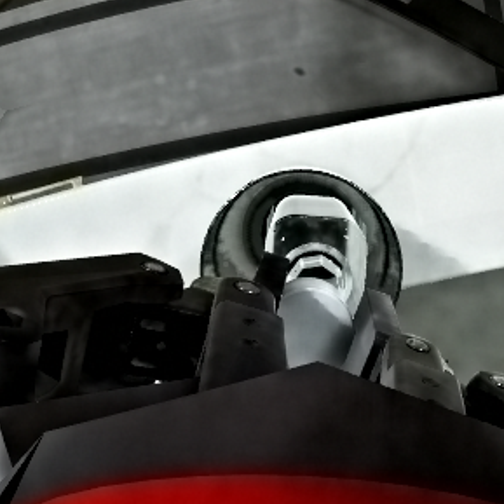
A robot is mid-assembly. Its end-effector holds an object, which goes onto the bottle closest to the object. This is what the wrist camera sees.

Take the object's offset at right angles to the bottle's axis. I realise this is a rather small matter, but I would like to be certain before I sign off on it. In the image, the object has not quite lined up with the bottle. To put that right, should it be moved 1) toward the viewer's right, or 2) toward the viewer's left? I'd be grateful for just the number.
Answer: 1

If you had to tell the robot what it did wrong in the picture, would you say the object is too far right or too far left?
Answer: I'd say it's too far left.

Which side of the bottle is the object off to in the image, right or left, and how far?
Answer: Left, 3.0 mm

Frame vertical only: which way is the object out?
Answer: Toward the bottom

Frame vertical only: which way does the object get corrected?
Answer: Toward the top
